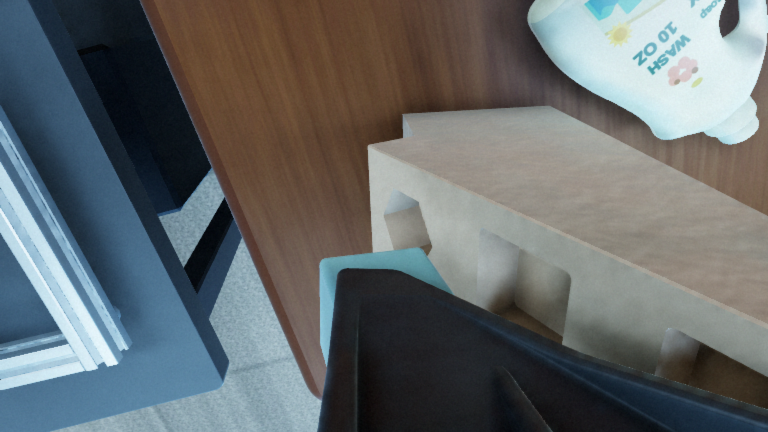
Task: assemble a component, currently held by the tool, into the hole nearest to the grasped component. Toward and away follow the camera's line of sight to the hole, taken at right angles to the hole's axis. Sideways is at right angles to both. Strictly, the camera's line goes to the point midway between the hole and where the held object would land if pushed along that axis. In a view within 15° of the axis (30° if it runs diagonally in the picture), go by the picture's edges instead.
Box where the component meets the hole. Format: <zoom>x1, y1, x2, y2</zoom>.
<zoom>320, 82, 670, 432</zoom>
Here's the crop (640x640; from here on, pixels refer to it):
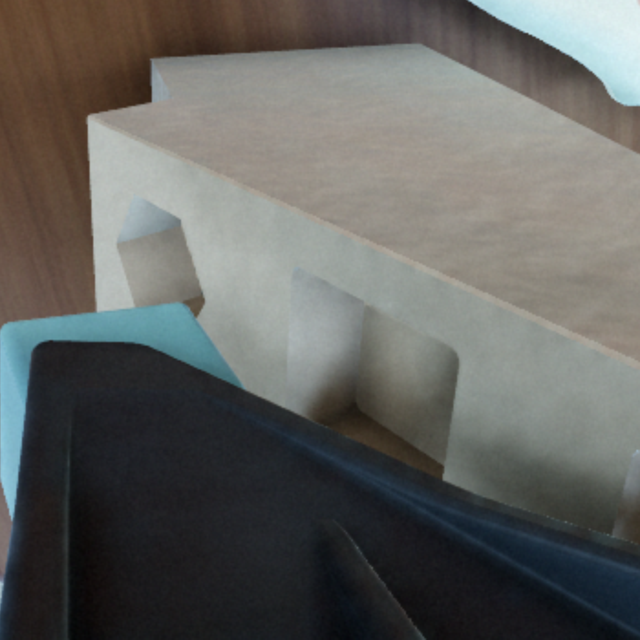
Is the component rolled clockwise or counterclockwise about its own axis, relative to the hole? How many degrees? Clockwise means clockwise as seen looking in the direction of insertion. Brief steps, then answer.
Across its leading end, its midline runs from (202, 510) to (224, 349)
Matched to the hole, that would run from (205, 516) to (220, 344)
So it's rolled about 5° clockwise
=> clockwise, 5°
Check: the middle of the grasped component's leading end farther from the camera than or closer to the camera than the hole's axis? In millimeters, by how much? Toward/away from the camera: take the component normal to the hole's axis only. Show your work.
Leading end at (212, 434), hole at (359, 401)
Gap along the axis ≈ 19.4 mm
Pushed straight in, it lands at (335, 382)
Its miss has a component of 12.8 px farther from the camera
Scale that way ≈ 4.97 px/mm
Offset = 12.8 / 4.97 = 2.6 mm
=> farther, 2.6 mm
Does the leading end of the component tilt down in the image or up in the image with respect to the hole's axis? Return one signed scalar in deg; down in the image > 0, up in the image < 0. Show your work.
Leading end at (212, 434)
20 mm back along its center line: (45, 462)
If it were straight, that would be at (61, 497)
The difference has a component of 39.8 px up in the image
At about 9.43 px/mm, that's 39.8 / 9.43 = 4.2 mm
Its tail end leans asin(4.2 / 20) = 12° that way, so its leading end points down in the image
=> +12
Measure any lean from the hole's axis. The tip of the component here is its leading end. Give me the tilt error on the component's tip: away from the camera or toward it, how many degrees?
Toward the camera, 7°
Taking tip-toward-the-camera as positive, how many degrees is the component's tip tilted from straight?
7 degrees
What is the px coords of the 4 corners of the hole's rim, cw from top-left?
(292, 263), (461, 352), (431, 552), (283, 438)
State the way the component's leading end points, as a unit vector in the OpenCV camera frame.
[0.95, -0.09, 0.29]
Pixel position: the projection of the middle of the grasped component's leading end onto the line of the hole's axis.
(234, 456)
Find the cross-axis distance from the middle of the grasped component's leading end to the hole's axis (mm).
4.1 mm
